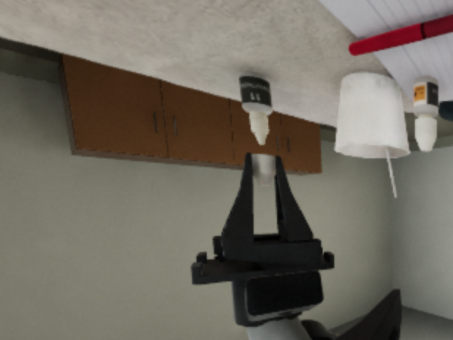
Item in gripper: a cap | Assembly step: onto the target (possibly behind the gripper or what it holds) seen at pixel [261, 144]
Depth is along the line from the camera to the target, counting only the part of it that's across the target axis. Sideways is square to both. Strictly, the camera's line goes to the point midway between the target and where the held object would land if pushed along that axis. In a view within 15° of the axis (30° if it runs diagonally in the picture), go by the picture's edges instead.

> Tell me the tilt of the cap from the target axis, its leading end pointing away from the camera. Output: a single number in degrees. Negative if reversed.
-1
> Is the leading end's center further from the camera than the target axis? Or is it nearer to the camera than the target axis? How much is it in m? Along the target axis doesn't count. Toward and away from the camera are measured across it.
Hard to tell from this view: somewhere between 0.0250 m nearer and 0.0050 m further. A closer look or another angle would help.
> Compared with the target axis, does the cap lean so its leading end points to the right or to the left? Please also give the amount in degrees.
1° left
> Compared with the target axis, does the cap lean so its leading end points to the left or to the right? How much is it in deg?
1° left
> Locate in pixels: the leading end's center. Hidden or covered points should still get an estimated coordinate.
[262, 155]
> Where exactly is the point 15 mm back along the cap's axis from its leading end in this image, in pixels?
[264, 173]
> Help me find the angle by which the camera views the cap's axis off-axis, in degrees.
83
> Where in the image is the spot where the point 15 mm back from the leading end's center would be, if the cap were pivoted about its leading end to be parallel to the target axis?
[263, 173]
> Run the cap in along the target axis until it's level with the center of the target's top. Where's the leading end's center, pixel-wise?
[261, 144]
